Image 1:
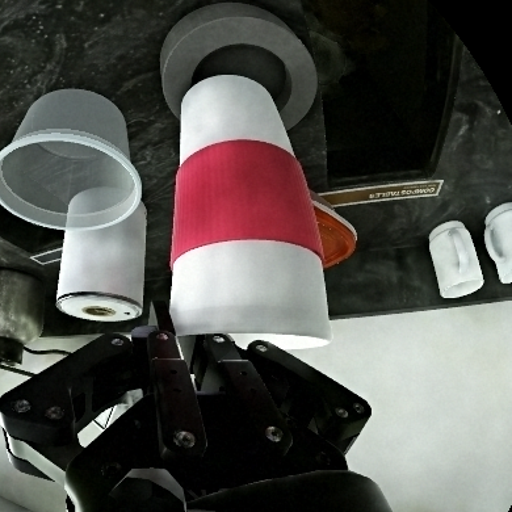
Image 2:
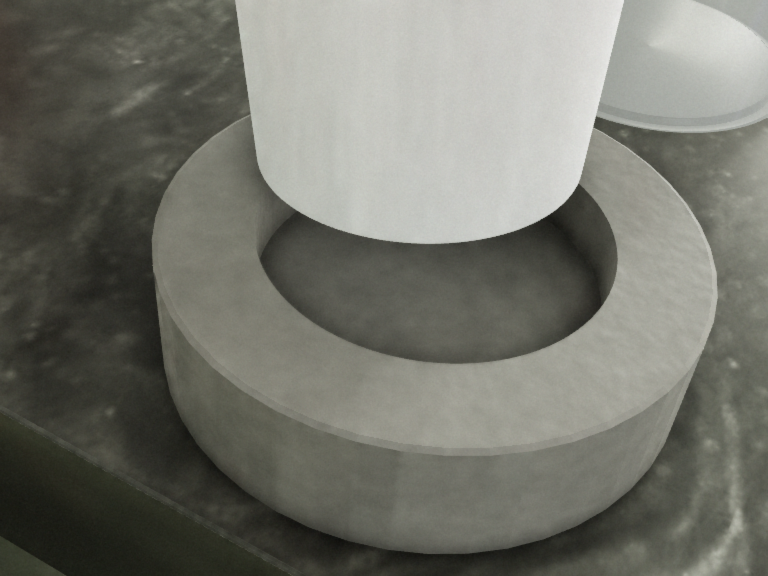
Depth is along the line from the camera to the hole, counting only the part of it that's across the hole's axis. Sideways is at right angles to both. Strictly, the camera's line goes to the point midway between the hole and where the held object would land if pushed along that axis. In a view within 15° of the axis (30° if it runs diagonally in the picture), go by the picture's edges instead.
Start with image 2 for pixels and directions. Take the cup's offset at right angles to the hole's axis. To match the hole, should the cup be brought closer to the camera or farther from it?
Closer
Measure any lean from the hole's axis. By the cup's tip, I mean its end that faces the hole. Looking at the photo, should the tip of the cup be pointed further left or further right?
It should be pointed further left.
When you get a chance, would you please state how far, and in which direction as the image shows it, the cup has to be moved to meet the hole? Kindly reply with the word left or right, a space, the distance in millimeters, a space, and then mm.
right 5.4 mm
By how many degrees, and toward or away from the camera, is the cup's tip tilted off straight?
5 degrees, toward the camera.
